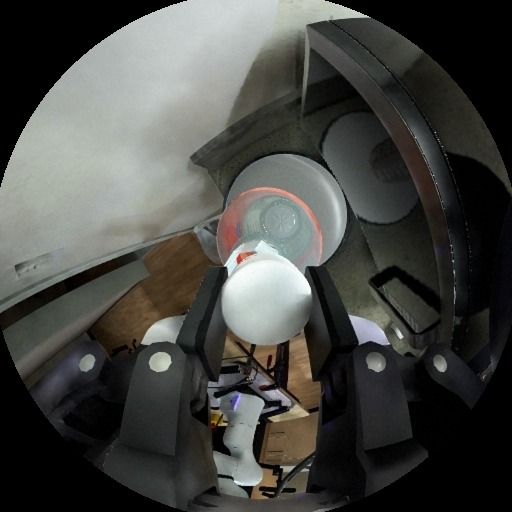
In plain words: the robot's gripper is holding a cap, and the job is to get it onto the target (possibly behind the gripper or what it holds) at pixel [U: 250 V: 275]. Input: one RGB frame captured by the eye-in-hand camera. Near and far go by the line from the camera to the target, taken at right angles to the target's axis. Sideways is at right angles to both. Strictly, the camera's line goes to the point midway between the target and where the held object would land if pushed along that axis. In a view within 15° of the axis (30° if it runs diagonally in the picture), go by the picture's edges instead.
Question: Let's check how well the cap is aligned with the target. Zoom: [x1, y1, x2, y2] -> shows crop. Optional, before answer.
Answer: [190, 210, 360, 380]
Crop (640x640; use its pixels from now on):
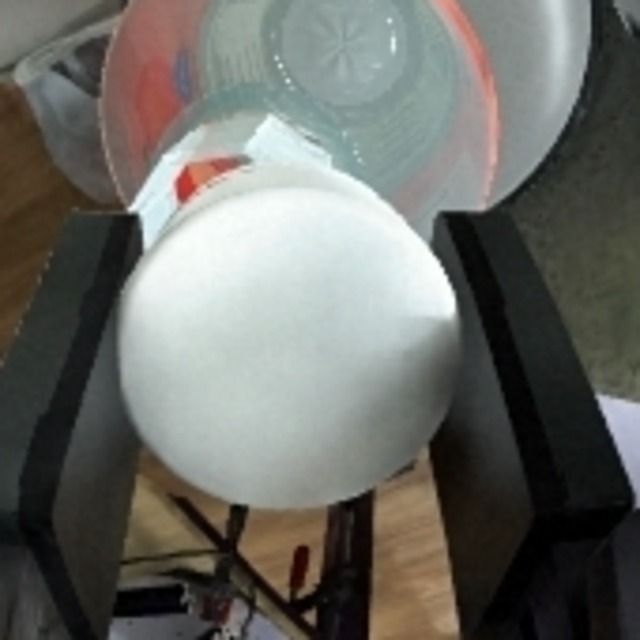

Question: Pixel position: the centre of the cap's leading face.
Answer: (284, 299)

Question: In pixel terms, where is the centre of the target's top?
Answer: (227, 247)

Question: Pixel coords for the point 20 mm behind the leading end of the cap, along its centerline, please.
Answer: (286, 364)

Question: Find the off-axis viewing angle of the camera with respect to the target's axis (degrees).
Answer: 25°

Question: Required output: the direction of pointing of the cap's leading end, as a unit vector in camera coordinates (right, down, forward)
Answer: [0.04, -0.09, 0.99]

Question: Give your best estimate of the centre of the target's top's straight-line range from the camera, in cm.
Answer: 8.0 cm

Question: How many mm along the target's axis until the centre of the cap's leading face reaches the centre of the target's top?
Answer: 4.3 mm

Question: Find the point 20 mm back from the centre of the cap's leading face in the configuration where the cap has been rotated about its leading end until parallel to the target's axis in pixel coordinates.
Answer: (254, 400)

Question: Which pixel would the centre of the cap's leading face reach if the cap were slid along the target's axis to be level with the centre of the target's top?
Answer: (288, 283)

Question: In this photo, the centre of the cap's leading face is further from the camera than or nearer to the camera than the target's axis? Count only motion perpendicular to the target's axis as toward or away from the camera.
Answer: further

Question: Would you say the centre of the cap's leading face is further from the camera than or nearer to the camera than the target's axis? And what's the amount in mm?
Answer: further, 1.3 mm

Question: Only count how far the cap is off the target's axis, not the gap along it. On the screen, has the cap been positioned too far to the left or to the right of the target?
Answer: It has been positioned too far to the right.

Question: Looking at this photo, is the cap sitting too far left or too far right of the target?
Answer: It's sitting too far right.

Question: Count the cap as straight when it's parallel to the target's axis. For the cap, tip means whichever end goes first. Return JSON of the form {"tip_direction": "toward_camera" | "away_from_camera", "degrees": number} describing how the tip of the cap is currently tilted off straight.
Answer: {"tip_direction": "away_from_camera", "degrees": 12}

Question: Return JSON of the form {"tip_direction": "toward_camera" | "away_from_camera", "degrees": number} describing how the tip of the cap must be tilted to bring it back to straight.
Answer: {"tip_direction": "toward_camera", "degrees": 12}

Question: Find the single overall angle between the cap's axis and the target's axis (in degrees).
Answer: 13°
